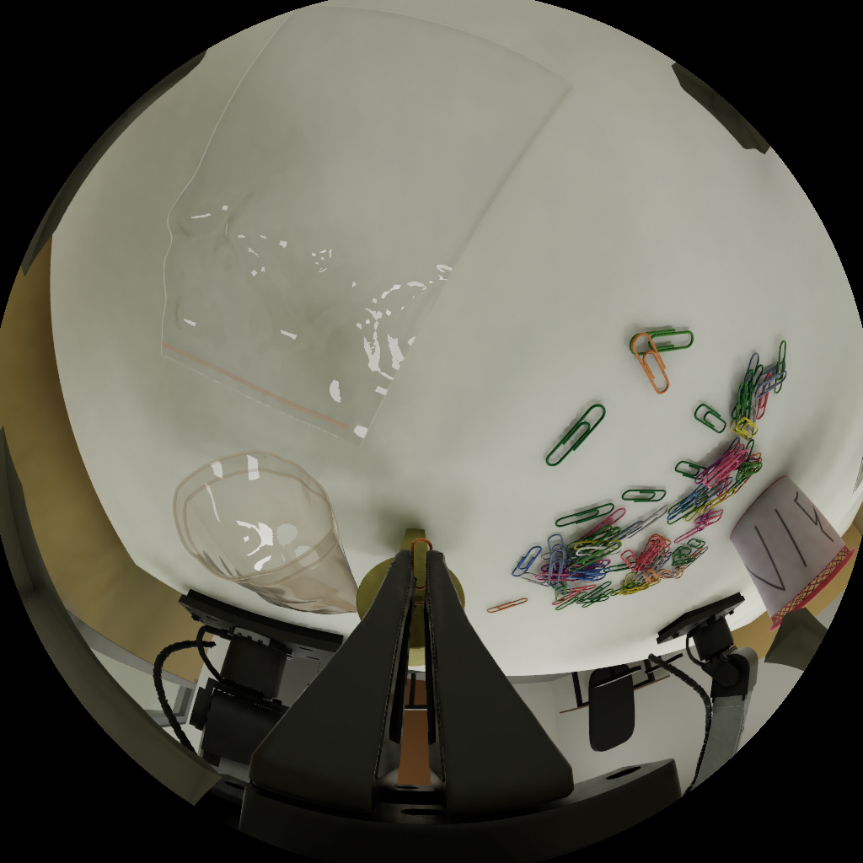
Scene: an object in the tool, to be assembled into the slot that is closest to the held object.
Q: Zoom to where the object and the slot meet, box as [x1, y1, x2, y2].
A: [340, 530, 460, 650]
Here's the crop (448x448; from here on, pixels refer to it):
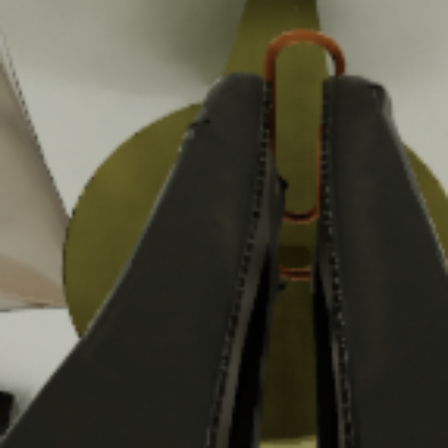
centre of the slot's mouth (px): (263, 255)
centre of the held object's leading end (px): (294, 277)
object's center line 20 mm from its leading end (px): (297, 131)
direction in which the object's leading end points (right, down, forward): [-0.04, 0.96, 0.28]
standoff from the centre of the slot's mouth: 5.3 mm
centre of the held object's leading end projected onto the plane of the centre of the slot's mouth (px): (294, 297)
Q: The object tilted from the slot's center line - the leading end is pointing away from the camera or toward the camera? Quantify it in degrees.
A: 18 degrees toward
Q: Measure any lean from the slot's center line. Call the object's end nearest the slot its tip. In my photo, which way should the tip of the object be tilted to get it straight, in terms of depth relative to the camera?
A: Away from the camera
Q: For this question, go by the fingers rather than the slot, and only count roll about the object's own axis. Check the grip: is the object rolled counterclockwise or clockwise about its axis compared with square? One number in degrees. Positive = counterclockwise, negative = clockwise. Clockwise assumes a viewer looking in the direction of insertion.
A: -3
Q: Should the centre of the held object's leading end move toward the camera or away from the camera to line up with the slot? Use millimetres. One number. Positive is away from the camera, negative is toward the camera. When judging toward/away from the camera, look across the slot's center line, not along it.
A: 5.1
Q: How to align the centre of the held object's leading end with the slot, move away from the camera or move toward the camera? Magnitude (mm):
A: 5.1 mm away
